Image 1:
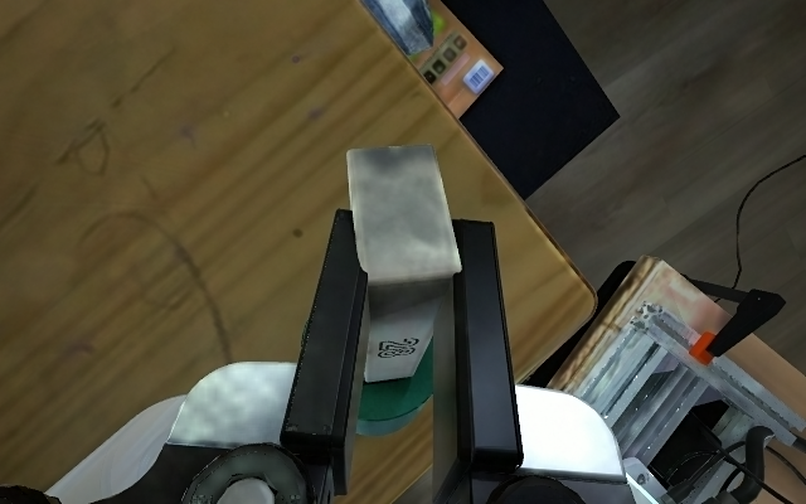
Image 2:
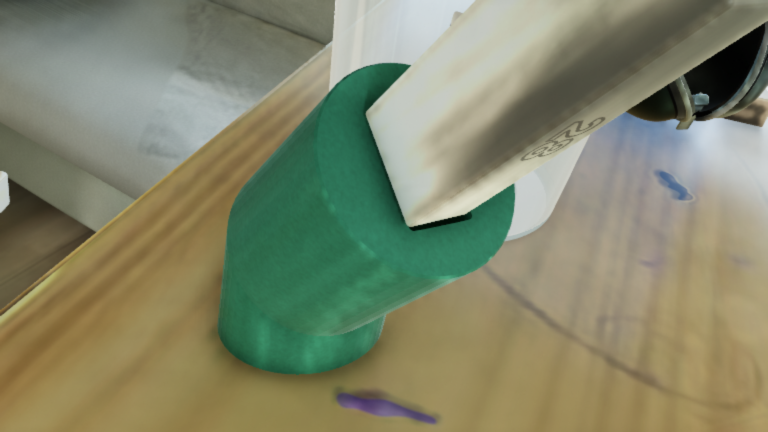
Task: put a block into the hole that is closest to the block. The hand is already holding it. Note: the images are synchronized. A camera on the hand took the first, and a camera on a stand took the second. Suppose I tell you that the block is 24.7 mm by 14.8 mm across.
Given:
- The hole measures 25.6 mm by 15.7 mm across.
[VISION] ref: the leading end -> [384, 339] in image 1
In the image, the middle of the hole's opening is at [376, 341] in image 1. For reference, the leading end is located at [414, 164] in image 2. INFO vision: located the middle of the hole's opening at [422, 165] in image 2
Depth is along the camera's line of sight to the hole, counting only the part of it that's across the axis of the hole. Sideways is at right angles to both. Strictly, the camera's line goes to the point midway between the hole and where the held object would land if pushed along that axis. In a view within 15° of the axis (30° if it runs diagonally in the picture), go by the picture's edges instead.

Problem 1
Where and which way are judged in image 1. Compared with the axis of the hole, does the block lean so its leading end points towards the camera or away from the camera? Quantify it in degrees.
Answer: away, 1°
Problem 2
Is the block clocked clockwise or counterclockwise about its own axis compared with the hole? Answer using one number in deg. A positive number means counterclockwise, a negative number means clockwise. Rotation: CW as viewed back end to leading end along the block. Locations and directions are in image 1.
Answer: +1
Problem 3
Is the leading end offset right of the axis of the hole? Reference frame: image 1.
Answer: yes
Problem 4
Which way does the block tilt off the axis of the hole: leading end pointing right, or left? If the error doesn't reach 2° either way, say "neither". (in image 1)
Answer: neither
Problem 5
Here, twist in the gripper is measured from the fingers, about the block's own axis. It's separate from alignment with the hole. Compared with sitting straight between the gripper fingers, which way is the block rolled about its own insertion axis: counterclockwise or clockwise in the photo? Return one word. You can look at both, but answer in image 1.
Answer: counterclockwise
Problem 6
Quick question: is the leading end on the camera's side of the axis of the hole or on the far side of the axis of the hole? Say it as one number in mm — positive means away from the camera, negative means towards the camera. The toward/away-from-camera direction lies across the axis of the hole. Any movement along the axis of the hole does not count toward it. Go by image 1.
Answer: 0
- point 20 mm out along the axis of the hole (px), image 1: [376, 321]
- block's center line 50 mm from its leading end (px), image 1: [392, 274]
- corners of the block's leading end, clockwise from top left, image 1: [357, 305], [402, 300], [414, 376], [365, 383]
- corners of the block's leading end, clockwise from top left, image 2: [362, 112], [423, 104], [466, 214], [406, 228]
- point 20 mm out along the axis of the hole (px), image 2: [479, 122]
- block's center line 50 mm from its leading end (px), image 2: [585, 26]
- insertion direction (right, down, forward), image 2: [-0.48, 0.33, 0.81]
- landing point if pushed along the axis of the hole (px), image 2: [411, 166]
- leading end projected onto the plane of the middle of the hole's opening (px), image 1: [384, 341]
